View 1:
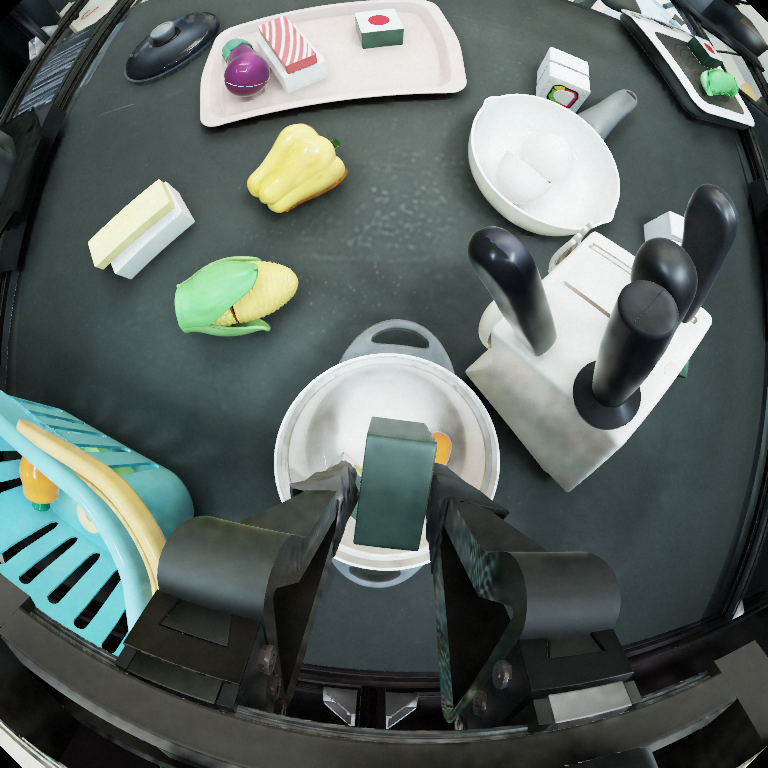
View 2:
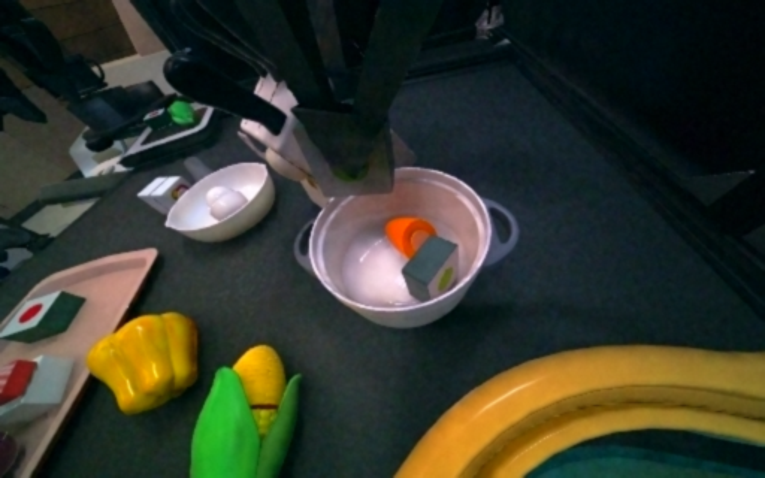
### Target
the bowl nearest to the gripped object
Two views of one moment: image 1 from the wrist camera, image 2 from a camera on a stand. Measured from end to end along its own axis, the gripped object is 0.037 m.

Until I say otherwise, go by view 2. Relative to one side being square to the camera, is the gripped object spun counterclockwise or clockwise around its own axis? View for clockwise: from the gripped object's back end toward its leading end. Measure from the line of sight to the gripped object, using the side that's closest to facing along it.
clockwise

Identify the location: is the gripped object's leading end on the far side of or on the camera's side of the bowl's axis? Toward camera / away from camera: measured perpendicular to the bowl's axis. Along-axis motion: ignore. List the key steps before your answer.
View 2: leading end at (360, 182), bowl at (393, 223)
View 1: leading end at (391, 463), bowl at (387, 470)
Let g be the gap along the axis, d the offset away from view 2's camera, and s the offset to the right in view 2
s ≈ -12.3 mm
In view 2 it looks 25.3 mm out along the axis: 0.67 g + 0.74 d + 0.05 s = 25.3
In view 1 it looks 2.0 mm across the axis (right is positive): 1.0 d + 0.1 s = 2.0
Solving: g = 35.1 mm, d = 3.2 mm
Answer: far side

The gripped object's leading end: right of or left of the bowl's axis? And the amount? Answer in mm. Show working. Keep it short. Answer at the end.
Leading end at (360, 182), bowl at (393, 223)
Gap along the axis ≈ 35.4 mm
Pushed straight in, it lands at (374, 224)
Its miss has a component of 18.6 px left
Scale that way ≈ 1.52 px/mm
Offset = 18.6 / 1.52 = 12.2 mm
Answer: left, 12.2 mm
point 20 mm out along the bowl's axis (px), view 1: (387, 482)
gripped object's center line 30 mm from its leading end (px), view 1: (393, 490)
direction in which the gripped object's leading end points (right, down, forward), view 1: [0.01, -0.06, 1.00]
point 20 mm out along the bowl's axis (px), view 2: (388, 200)
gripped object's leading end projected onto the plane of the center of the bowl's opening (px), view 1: (390, 445)
